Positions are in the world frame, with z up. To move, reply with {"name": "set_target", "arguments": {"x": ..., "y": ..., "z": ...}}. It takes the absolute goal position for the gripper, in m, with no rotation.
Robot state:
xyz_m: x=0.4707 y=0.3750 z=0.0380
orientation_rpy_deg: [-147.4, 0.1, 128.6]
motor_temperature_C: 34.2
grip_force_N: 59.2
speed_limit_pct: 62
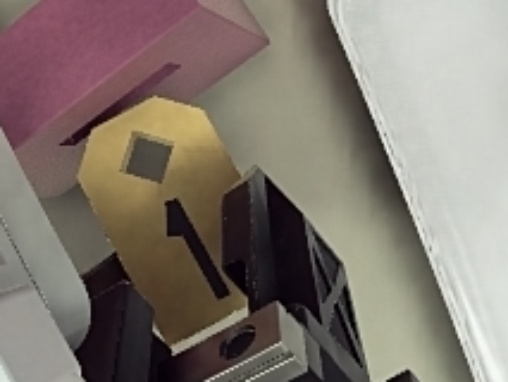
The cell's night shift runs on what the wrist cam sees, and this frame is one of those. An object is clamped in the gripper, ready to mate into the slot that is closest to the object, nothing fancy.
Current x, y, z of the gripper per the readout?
x=0.4707 y=0.3750 z=0.0380
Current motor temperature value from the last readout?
34.2 C
